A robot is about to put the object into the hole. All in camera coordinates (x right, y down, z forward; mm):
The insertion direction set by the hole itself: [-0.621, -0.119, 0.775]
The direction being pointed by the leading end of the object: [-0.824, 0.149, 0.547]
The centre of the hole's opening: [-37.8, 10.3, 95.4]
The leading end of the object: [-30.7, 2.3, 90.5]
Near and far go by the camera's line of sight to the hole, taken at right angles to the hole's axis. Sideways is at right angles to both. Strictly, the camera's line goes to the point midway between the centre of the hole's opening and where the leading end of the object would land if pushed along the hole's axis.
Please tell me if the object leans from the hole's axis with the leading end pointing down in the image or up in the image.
down
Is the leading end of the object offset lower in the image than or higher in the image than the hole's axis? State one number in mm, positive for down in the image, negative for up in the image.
-9
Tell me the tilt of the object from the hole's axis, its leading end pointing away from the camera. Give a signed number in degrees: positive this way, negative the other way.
-8
